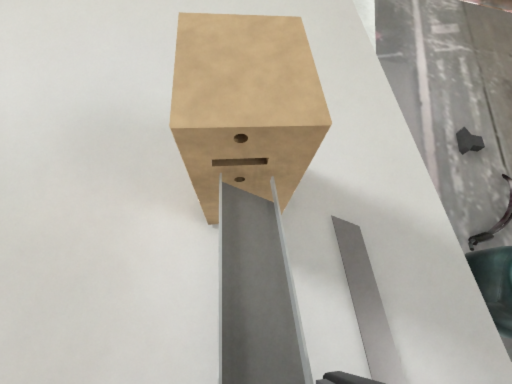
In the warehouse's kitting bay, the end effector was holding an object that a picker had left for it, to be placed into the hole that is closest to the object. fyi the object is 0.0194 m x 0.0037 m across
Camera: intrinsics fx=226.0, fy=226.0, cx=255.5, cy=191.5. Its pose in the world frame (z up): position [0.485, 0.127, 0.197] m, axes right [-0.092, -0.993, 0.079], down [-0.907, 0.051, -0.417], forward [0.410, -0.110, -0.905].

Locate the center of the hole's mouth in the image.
[240, 162]
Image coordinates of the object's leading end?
[246, 177]
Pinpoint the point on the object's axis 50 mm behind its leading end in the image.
[261, 343]
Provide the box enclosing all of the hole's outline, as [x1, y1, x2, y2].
[210, 157, 268, 166]
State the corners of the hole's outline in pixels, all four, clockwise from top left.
[210, 159], [268, 157], [267, 164], [211, 166]
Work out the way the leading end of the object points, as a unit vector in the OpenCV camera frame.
[-0.09, -0.78, 0.62]
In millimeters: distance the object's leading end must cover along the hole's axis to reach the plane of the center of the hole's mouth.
4.8 mm
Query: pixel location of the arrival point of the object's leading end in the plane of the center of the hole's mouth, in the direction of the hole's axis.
[245, 166]
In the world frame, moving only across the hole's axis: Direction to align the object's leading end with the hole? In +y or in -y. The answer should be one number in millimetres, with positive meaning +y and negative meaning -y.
+2.1
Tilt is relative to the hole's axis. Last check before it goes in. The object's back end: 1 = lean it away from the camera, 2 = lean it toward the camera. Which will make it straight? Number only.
1
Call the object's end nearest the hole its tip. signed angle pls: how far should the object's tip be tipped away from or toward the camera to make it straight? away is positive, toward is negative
-14°
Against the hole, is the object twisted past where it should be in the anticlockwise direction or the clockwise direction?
clockwise
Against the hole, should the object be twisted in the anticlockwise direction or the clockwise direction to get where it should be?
anticlockwise
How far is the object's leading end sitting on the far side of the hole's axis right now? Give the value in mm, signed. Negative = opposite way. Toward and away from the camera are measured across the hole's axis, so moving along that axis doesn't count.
+3.2
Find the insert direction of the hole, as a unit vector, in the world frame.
[1.00, 0.00, 0.00]
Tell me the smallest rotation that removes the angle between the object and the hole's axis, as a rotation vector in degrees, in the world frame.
[0, -14, 1]
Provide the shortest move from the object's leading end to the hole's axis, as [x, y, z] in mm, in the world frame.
[0.0, 2.1, 3.1]
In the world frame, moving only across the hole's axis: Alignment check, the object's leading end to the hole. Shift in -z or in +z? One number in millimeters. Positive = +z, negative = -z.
+3.1
